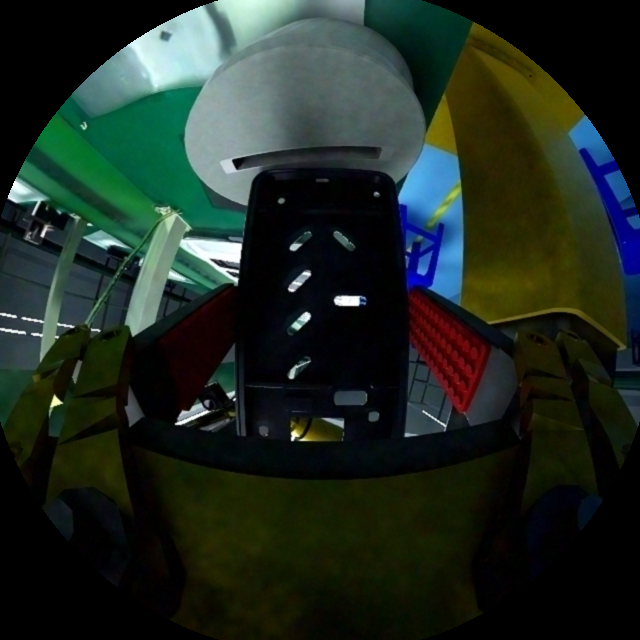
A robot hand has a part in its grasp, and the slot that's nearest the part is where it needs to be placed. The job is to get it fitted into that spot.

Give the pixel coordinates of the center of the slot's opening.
(306, 154)
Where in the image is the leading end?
(323, 171)
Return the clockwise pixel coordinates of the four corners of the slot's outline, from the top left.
(230, 159), (382, 147), (378, 159), (236, 170)
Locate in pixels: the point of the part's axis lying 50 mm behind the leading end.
(323, 255)
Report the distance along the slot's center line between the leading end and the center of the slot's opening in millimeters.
4.9 mm
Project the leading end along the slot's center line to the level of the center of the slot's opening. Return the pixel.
(323, 165)
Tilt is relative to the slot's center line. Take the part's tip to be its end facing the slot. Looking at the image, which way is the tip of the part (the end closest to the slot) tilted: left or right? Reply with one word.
right
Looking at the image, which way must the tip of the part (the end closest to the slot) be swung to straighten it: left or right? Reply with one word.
left
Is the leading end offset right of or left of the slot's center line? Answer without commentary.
right
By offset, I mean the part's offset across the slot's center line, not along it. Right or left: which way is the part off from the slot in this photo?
It's off to the right.
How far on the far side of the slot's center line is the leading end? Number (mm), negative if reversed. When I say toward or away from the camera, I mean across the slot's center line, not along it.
10.0
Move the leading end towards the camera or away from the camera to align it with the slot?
towards
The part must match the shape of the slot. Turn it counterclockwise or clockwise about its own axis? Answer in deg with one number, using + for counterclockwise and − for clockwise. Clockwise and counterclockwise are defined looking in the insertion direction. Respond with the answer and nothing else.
1
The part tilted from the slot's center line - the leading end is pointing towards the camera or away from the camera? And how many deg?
away, 1°
